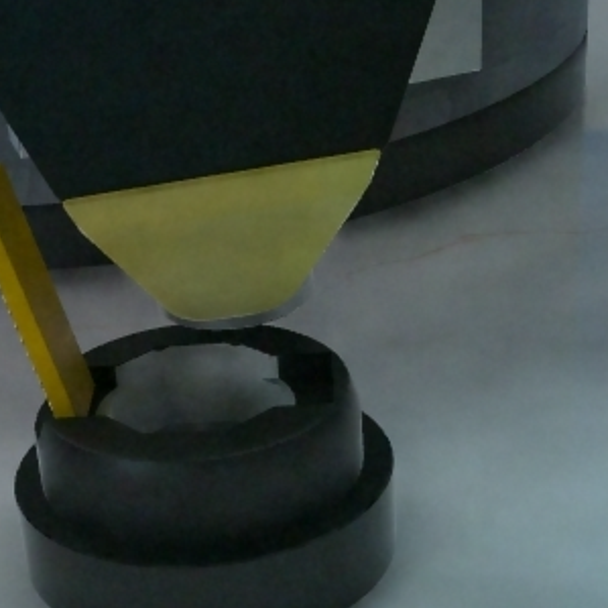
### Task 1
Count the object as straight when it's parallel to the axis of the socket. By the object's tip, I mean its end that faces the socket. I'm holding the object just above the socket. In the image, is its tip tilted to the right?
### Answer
Yes
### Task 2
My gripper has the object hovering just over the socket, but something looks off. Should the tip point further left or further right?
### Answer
Further left.
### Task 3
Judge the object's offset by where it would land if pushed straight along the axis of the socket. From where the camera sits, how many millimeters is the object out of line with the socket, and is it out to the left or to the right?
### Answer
5.0 mm, to the right
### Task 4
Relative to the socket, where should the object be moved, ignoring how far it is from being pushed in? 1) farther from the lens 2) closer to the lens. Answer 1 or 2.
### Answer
2
